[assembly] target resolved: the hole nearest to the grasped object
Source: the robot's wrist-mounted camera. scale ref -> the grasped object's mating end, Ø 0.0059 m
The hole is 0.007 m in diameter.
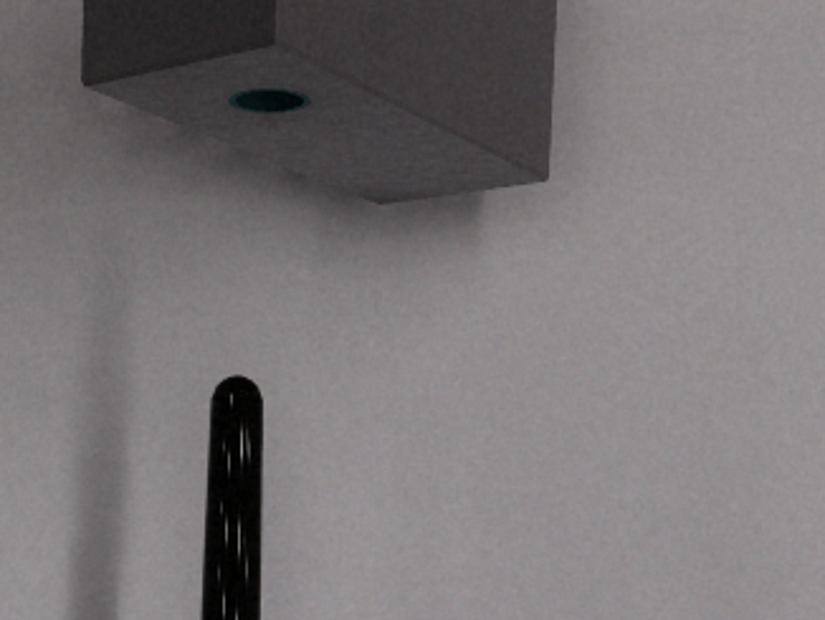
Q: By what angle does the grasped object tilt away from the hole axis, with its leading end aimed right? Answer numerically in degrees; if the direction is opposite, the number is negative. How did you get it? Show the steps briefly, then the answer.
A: Leading end at (237, 376)
20 mm back along its center line: (232, 564)
If it were straight, that would be at (231, 566)
The difference has a component of 1.2 px right
At about 9.46 px/mm, that's 1.2 / 9.46 = 0.1 mm
Its rear end leans asin(0.1 / 20) = 0° that way
=> 0

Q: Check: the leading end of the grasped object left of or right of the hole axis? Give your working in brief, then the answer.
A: Leading end at (237, 376), hole at (269, 101)
Gap along the axis ≈ 27.8 mm
Pushed straight in, it lands at (246, 107)
Its miss has a component of 23.1 px left
Scale that way ≈ 9.66 px/mm
Offset = 23.1 / 9.66 = 2.4 mm
=> left

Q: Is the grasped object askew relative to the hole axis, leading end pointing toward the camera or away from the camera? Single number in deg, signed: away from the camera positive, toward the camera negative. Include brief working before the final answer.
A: If it were straight, the grasped object would be seen about 83° from end-on
It's seen about 77° from end-on
Its rear end leans 83 - 77 = 6° toward the camera, so its leading end points away from the camera
=> 6

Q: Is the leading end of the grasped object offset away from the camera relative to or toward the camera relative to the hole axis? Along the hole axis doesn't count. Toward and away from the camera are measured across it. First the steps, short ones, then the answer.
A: Leading end at (237, 376), hole at (269, 101)
Gap along the axis ≈ 27.8 mm
Pushed straight in, it lands at (246, 107)
Its miss has a component of 6.8 px away from the camera
Scale that way ≈ 2.88 px/mm
Offset = 6.8 / 2.88 = 2.4 mm
=> away

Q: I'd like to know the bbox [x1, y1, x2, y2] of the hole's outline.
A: [235, 90, 303, 111]

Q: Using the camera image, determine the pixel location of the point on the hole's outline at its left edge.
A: (235, 100)

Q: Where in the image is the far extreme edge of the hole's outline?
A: (268, 111)

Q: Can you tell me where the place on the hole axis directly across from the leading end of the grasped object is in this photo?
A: (260, 373)

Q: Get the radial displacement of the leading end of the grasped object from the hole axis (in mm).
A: 3.4
